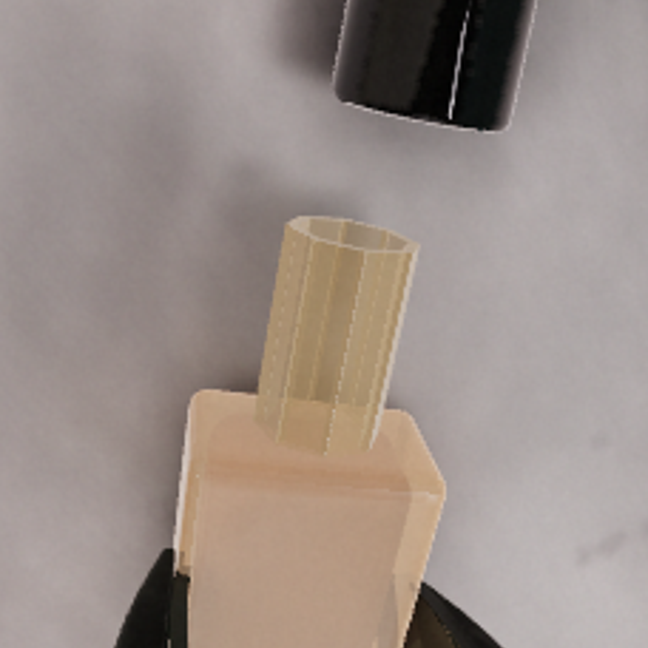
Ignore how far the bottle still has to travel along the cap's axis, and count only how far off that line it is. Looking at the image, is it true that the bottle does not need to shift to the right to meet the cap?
No
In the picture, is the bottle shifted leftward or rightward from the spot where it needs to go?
It's shifted leftward.
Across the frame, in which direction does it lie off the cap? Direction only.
left
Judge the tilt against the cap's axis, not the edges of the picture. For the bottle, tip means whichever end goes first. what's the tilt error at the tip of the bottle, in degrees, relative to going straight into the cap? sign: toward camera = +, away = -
-2.7°
